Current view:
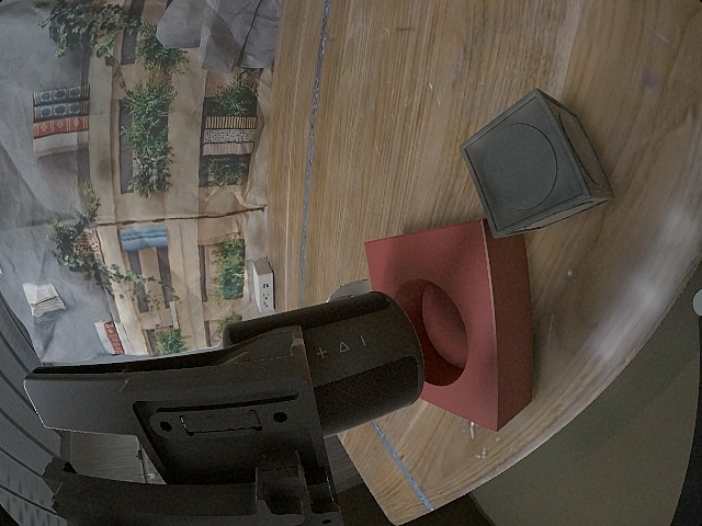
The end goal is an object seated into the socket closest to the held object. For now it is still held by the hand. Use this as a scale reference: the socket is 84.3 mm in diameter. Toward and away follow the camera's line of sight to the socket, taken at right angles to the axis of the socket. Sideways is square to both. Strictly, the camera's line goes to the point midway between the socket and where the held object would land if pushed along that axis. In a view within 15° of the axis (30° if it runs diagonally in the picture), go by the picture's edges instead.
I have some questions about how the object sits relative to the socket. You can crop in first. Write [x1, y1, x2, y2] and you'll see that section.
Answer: [260, 210, 500, 450]
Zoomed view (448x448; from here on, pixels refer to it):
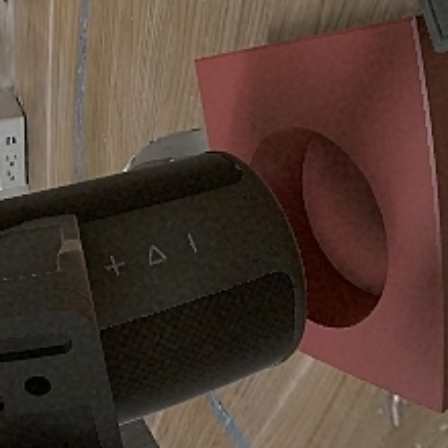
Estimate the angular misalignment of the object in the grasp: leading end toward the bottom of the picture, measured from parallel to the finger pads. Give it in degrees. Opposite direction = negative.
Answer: 0
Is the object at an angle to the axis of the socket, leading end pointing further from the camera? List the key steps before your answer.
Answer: If it were straight, the object would be seen about 60° from end-on
It's seen about 64° from end-on
Its rear end leans 64 - 60 = 4° further from the camera, so its leading end points nearer to the camera
So: No
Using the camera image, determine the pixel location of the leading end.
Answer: (245, 257)
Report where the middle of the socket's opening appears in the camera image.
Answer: (308, 230)
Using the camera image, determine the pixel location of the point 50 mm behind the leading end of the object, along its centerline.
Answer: (113, 298)
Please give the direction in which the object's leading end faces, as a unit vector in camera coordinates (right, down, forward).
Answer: [0.91, -0.17, 0.38]
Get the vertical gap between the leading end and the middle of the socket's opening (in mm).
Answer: 33.6 mm
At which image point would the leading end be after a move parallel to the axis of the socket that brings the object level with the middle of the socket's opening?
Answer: (314, 229)
